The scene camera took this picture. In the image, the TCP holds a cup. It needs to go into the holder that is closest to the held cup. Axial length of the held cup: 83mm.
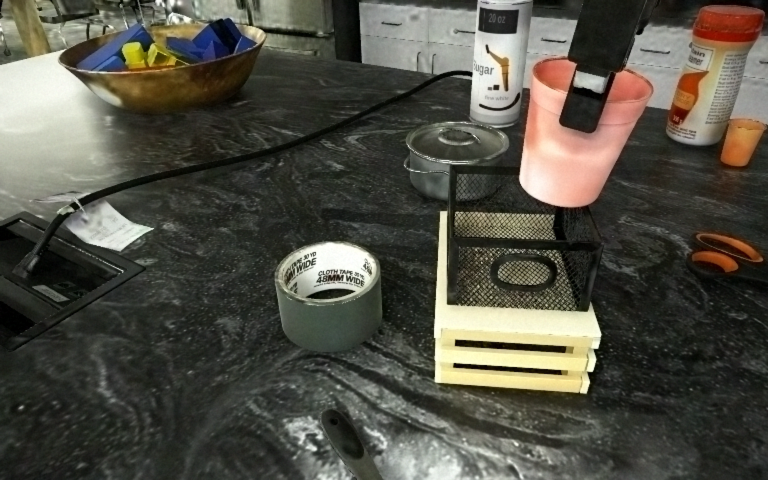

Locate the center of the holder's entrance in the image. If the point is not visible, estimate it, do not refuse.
(517, 198)
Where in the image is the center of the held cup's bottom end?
(557, 187)
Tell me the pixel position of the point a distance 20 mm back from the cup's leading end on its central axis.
(564, 163)
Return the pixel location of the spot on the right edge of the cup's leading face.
(596, 195)
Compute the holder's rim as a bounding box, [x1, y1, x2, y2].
[451, 165, 601, 241]
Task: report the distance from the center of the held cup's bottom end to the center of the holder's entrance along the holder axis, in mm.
5.9 mm
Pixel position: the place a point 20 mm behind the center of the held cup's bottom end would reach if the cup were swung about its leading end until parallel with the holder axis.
(562, 162)
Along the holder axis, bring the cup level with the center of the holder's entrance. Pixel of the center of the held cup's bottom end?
(556, 194)
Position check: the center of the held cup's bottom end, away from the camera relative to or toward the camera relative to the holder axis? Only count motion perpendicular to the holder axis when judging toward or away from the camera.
Away
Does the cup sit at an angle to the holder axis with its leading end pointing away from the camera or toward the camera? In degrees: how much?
Away, 3°
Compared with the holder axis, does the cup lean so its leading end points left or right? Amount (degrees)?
Left, 6°
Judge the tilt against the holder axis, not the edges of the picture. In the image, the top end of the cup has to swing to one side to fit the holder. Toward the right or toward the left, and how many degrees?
Toward the left, 6°
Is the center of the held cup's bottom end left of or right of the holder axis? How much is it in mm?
Right, 27.0 mm
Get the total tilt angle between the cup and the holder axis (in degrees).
7°
